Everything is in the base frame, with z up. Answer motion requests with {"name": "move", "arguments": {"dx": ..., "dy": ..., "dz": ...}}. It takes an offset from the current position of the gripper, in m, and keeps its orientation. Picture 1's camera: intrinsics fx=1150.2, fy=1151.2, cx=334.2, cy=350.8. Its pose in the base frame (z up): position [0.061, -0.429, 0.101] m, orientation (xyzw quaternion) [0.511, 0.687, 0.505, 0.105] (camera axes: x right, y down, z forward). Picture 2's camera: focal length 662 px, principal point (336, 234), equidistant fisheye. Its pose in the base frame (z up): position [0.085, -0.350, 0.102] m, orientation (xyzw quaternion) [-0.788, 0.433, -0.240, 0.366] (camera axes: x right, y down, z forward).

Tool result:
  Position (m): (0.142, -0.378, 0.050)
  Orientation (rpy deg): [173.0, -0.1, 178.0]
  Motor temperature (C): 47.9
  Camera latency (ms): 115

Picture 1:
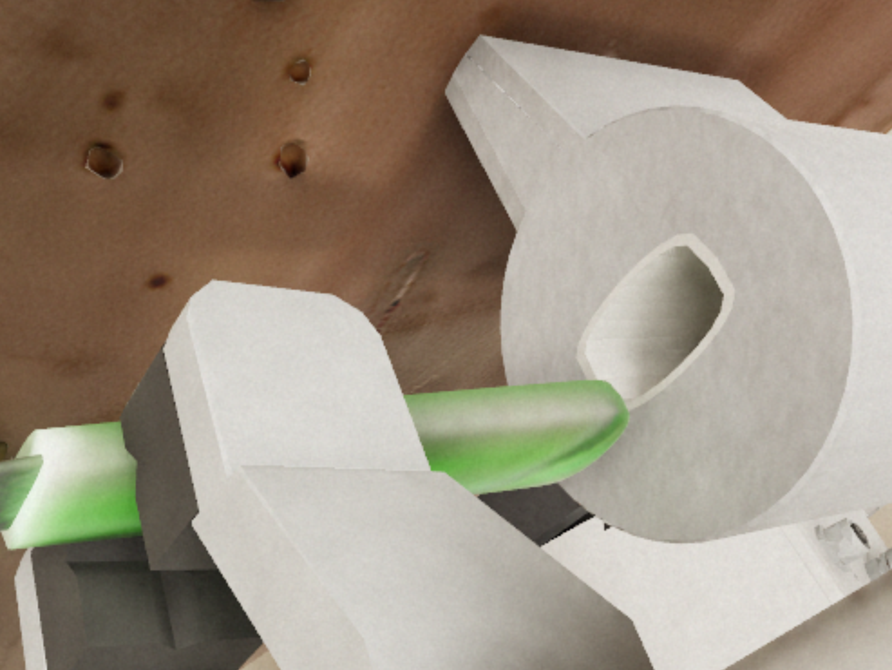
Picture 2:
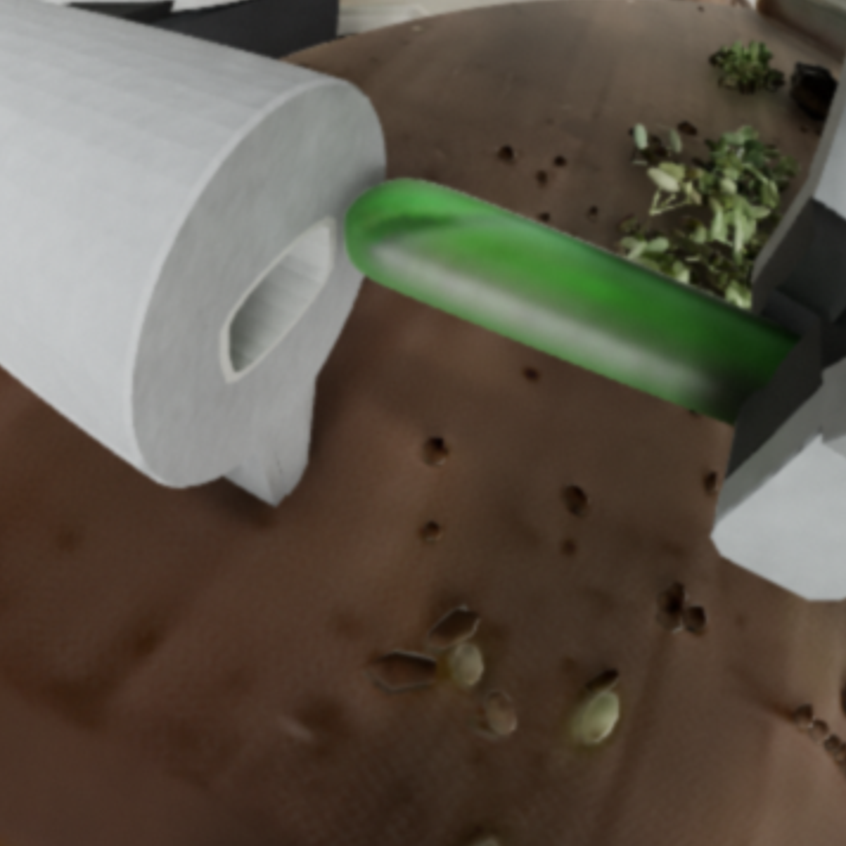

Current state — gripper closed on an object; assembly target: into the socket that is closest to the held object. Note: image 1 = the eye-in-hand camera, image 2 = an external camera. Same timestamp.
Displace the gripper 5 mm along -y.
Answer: {"name": "move", "arguments": {"dx": 0.000, "dy": -0.005, "dz": 0.000}}

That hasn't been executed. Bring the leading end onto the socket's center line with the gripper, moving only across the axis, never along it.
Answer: {"name": "move", "arguments": {"dx": -0.011, "dy": 0.000, "dz": -0.007}}

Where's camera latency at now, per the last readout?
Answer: 115 ms
